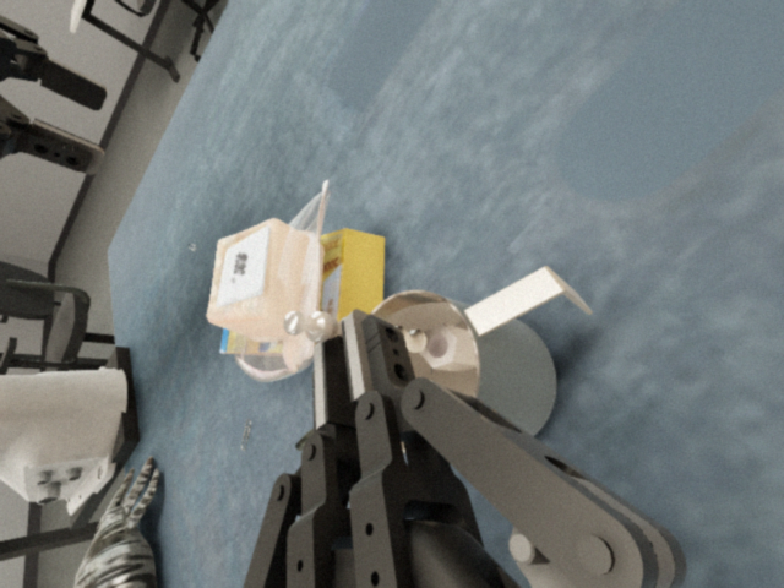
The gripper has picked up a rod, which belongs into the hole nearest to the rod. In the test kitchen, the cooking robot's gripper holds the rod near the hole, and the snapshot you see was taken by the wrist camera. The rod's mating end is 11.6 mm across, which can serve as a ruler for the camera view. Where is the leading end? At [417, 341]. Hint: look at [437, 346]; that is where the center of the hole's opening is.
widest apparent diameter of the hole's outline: 24 px
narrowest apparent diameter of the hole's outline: 20 px
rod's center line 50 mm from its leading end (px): [349, 331]
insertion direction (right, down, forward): [0.62, 0.21, 0.75]
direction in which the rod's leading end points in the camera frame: [0.61, 0.18, 0.77]
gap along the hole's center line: 13 mm
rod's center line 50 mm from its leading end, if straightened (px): [347, 327]
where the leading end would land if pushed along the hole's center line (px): [431, 343]
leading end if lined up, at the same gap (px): [424, 343]
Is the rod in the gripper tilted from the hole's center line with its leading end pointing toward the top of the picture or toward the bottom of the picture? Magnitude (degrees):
up, 1 deg
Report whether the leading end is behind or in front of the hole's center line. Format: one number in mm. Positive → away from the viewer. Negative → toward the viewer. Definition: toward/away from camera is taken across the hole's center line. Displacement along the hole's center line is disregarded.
4
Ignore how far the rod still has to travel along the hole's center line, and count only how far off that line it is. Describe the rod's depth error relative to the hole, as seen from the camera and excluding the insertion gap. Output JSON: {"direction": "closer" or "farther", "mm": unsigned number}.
{"direction": "farther", "mm": 4}
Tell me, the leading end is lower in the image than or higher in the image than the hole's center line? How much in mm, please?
0 mm
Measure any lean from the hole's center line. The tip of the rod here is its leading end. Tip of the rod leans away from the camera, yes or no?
Yes
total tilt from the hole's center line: 2 deg
